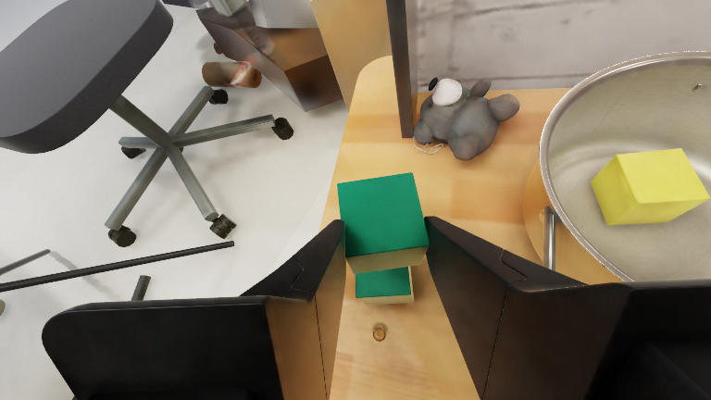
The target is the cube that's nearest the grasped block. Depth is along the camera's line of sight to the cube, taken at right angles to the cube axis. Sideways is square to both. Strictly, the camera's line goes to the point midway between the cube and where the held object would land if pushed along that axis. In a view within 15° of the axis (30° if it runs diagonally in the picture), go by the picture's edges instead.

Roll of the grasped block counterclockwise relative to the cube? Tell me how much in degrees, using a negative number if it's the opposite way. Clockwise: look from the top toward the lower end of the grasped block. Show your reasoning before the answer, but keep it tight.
Across its lower end, its midline runs from [349, 242] to [414, 232]
Matched to the cube, that would run from [349, 239] to [414, 235]
So it's rolled about 6° counterclockwise
So: 6
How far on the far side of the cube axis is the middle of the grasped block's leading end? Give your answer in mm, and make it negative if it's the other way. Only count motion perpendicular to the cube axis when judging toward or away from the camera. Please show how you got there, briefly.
Lower end at [381, 237], cube at [380, 268]
Gap along the axis ≈ 33.0 mm
Pushed straight on, it lands at [390, 257]
Its miss has a component of 4.9 px to the far side
Scale that way ≈ 1.82 px/mm
Offset = 4.9 / 1.82 = 2.7 mm
So: 2.7
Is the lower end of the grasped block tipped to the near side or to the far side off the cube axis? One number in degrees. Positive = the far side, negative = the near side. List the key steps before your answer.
Lower end at [381, 237]
20 mm back along its center line: [380, 221]
If it were straight, that would be at [373, 220]
The difference has a component of 3.9 px to the near side
At about 2.37 px/mm, that's 3.9 / 2.37 = 1.6 mm
Its top leans asin(1.6 / 20) = 5° that way, so its lower end points to the far side
So: 5
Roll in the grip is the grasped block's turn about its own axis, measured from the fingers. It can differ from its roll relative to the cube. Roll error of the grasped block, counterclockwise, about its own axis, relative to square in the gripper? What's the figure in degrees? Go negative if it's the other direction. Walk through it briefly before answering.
Across its lower end, its midline runs from [349, 242] to [414, 232]
Square in the fingers, that would run from [349, 239] to [414, 235]
So it's rolled about 5° counterclockwise
So: 5
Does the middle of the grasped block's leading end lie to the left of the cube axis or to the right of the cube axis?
Right
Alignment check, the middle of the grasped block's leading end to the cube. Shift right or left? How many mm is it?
7.3 mm left
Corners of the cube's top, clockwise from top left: [354, 244], [405, 239], [411, 295], [354, 298]
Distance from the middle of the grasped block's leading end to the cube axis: 7.8 mm
